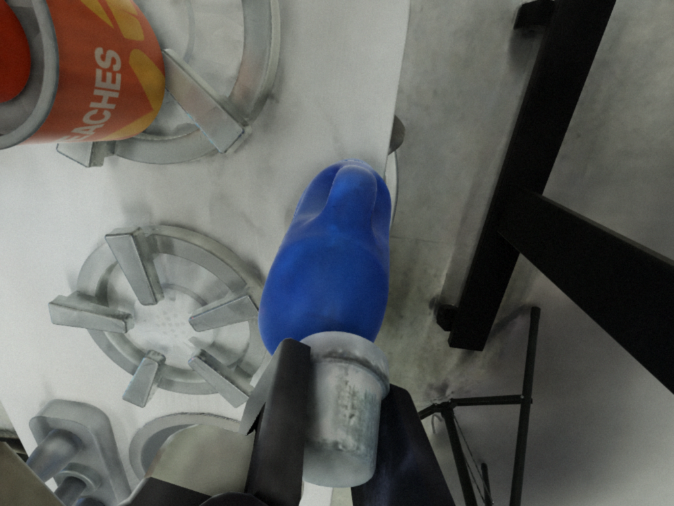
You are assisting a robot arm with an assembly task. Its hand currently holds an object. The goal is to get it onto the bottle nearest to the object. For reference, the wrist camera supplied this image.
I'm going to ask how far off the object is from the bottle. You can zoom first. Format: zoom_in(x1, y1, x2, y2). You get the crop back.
zoom_in(270, 246, 530, 506)
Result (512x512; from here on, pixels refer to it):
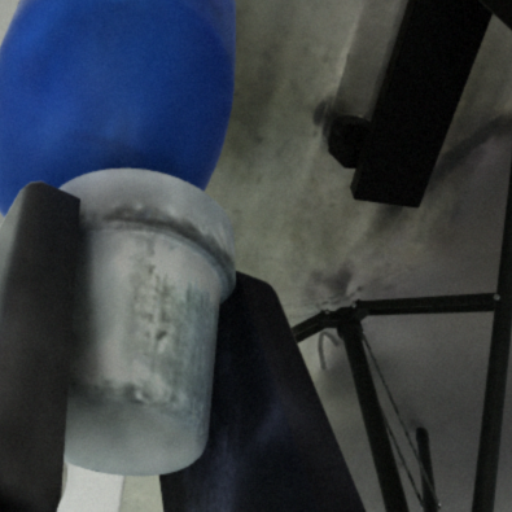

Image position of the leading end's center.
(137, 232)

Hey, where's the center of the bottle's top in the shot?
(89, 189)

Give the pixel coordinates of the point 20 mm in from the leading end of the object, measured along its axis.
(117, 392)

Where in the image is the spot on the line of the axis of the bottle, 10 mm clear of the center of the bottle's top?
(77, 244)

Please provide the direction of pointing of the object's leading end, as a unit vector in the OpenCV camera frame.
[0.11, -0.56, 0.82]

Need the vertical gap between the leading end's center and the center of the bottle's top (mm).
4 mm

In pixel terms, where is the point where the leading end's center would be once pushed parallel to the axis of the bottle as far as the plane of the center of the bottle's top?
(139, 210)

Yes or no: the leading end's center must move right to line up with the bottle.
No

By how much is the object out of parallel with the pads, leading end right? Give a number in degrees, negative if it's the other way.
+1

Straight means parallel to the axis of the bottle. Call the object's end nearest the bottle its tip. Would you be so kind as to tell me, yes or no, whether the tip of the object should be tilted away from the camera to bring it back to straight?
Yes

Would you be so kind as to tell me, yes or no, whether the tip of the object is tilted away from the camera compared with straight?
No

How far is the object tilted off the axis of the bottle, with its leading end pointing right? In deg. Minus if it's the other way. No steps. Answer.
+1

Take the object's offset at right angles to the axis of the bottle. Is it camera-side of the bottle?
No.

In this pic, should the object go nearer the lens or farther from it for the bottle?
Nearer
